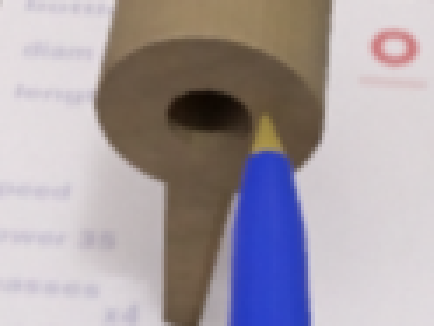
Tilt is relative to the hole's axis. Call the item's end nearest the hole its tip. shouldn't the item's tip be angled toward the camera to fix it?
yes

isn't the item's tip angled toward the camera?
no

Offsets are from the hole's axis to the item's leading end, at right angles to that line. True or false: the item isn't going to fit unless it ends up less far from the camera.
False

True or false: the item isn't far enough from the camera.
True

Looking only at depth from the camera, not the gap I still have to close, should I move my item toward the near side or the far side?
Toward the far side.

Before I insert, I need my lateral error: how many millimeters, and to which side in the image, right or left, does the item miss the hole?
7.1 mm, right

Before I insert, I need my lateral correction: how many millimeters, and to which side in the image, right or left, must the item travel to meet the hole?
7.1 mm, left

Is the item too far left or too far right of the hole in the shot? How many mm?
Right, 7.1 mm

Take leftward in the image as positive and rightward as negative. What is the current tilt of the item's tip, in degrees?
3.7°

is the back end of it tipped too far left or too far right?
right
